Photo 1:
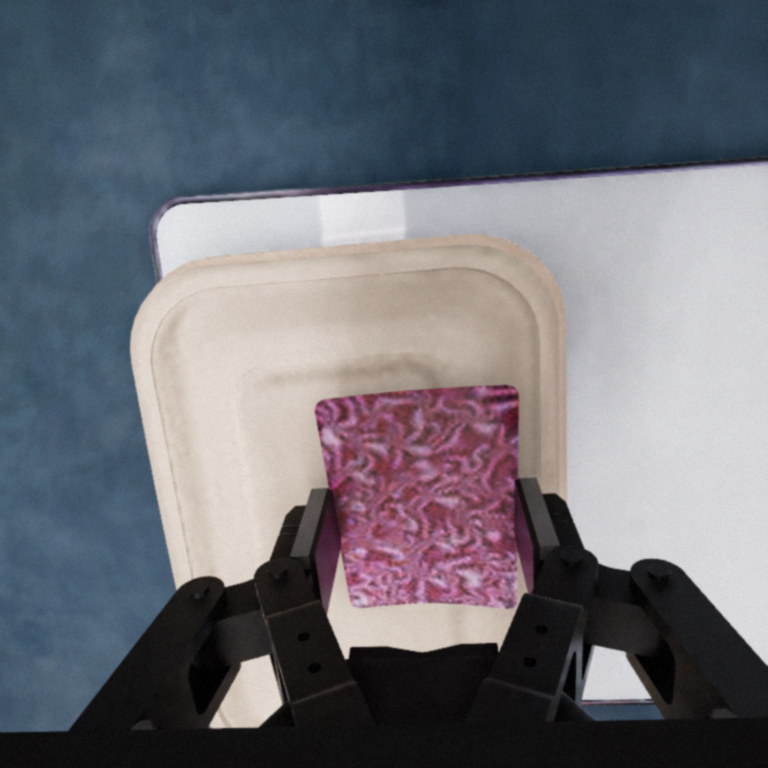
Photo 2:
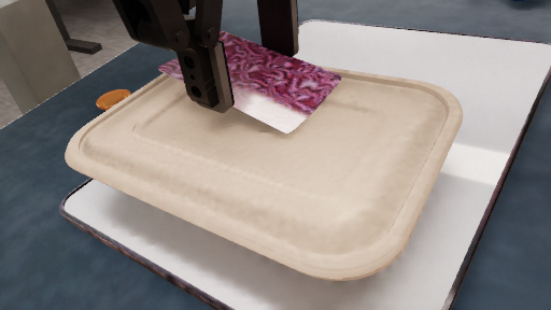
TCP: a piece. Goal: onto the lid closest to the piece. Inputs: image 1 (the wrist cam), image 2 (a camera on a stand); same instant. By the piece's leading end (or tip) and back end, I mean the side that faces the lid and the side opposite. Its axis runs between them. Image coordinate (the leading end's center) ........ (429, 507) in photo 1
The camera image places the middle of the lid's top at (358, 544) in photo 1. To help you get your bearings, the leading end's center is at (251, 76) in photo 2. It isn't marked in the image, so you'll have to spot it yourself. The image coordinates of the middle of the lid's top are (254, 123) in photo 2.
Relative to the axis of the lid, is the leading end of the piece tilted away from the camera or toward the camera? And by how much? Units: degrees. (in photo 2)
9° away
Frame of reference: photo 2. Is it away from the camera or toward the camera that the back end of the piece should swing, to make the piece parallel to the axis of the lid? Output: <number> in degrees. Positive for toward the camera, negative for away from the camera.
-9
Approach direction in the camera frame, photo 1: [0.07, -0.29, 0.95]
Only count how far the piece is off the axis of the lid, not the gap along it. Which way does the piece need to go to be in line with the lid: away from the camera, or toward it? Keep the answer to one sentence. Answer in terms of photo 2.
It needs to go toward the camera.
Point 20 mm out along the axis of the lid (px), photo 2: (247, 90)
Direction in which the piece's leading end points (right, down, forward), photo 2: [-0.05, 0.71, 0.71]
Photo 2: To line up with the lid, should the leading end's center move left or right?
Left
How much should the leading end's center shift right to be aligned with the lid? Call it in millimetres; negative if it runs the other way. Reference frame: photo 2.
-3.9
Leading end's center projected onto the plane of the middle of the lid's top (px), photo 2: (255, 93)
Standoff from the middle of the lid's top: 11.0 mm
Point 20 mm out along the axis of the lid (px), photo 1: (351, 578)
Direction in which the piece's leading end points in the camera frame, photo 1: [0.03, -0.52, 0.85]
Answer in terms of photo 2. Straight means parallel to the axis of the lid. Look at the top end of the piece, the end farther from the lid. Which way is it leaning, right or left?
Right
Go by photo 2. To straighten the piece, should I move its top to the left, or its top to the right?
Top to the left
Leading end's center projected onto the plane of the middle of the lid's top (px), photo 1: (429, 491)
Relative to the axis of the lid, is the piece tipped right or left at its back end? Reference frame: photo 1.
Right
